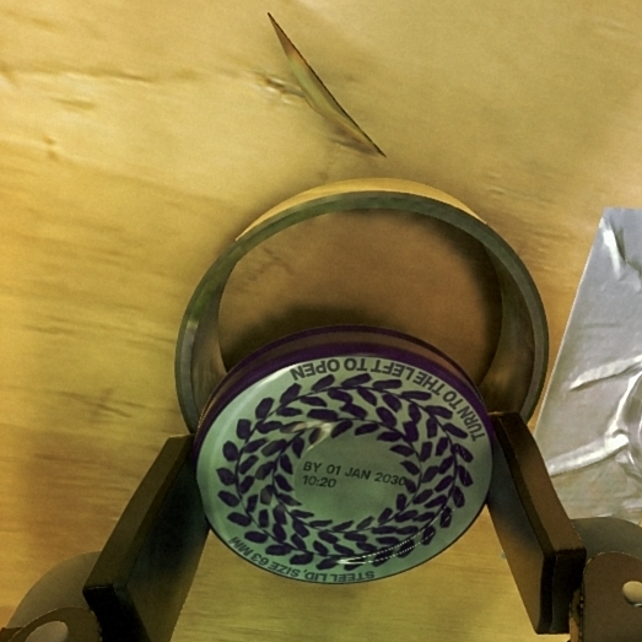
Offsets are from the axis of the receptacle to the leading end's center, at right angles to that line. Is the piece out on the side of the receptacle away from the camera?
Yes
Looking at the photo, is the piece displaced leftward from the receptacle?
Yes
